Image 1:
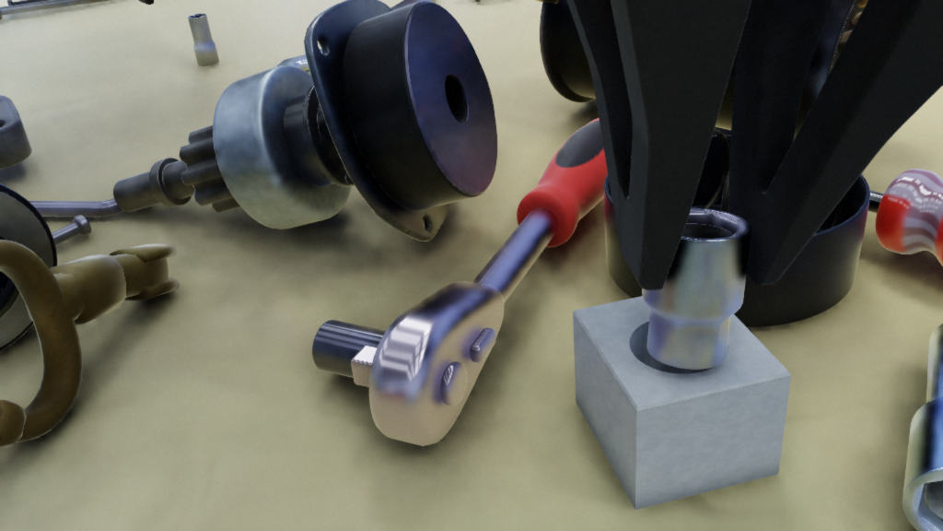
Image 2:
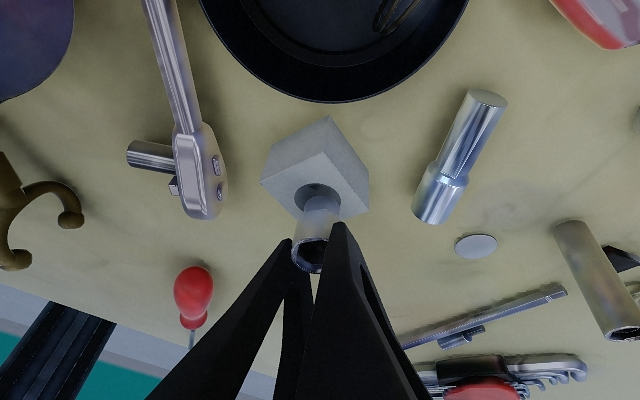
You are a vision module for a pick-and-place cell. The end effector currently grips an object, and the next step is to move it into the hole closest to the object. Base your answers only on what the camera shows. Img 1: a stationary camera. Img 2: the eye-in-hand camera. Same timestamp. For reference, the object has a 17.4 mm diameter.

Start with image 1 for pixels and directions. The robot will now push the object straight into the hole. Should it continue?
No. Swing the object's rear end 2° to the left and 9° toward the viewer, pivoting on its leading end. Shift the object 1.5 mm to the left and 3.9 mm away from the viewer. Then slide it straight in.
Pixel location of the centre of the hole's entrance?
(678, 344)
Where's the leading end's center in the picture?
(686, 351)
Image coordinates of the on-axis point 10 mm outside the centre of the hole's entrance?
(680, 299)
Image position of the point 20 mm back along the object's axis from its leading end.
(696, 248)
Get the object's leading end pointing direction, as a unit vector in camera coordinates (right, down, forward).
[0.01, 0.93, 0.37]
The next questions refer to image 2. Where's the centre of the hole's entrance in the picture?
(317, 200)
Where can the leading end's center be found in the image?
(322, 210)
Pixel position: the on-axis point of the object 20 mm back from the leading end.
(317, 246)
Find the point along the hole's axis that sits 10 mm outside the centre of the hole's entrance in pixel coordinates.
(314, 220)
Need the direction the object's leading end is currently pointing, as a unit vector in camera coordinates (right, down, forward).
[0.08, -0.59, 0.80]
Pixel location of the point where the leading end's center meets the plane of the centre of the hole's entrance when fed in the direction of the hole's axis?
(322, 207)
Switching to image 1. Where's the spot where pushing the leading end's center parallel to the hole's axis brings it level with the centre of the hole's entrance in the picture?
(686, 357)
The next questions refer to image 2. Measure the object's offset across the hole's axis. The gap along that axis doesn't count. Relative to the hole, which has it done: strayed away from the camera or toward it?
away
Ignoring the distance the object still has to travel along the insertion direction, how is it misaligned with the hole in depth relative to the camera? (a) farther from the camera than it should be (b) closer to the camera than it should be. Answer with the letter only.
a
